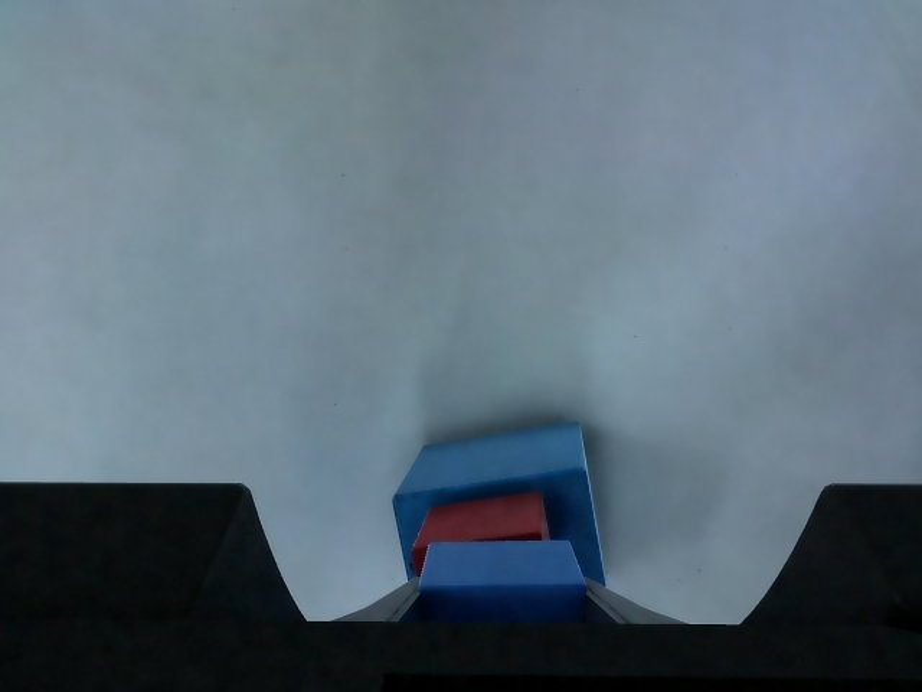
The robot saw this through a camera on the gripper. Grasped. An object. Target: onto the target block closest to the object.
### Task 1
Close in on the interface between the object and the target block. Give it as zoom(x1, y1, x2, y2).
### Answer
zoom(310, 332, 670, 692)
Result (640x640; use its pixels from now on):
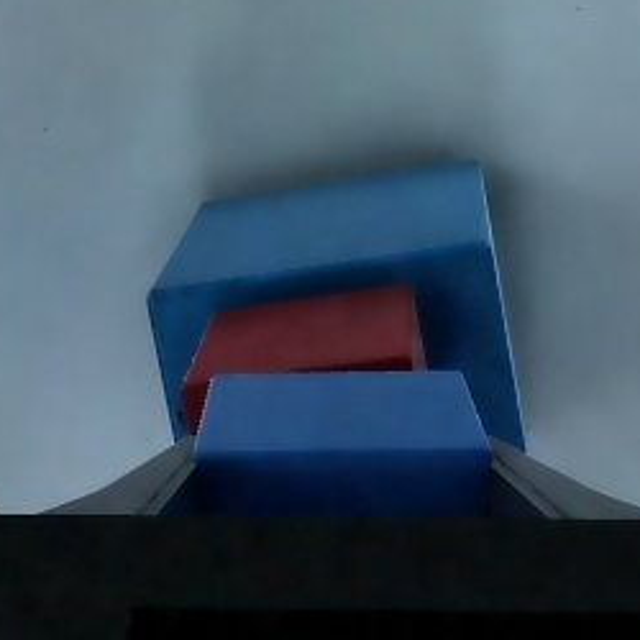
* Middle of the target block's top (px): [315, 487]
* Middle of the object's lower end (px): [338, 493]
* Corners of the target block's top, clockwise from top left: [177, 386], [411, 354], [454, 588], [223, 615]
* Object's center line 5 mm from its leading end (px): [339, 509]
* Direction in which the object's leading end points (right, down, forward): [0.03, -0.03, 1.00]
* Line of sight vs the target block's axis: 26°
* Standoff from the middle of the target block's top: 6.0 mm
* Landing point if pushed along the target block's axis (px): [341, 470]
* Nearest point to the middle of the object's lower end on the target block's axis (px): [311, 511]
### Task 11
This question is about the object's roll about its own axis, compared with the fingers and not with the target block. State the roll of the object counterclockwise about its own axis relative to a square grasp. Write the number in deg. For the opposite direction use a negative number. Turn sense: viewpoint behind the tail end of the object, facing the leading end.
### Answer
1
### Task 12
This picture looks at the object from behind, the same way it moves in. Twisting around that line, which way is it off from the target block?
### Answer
Clockwise.
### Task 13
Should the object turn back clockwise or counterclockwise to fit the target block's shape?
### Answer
counterclockwise
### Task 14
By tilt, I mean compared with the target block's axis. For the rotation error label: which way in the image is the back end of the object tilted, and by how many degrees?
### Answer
Right, 4°
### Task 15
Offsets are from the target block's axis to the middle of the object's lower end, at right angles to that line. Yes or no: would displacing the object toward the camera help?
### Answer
No
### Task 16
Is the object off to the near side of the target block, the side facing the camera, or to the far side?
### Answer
near
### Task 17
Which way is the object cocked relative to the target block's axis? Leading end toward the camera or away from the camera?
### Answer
Away
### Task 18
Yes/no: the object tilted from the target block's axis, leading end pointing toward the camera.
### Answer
No
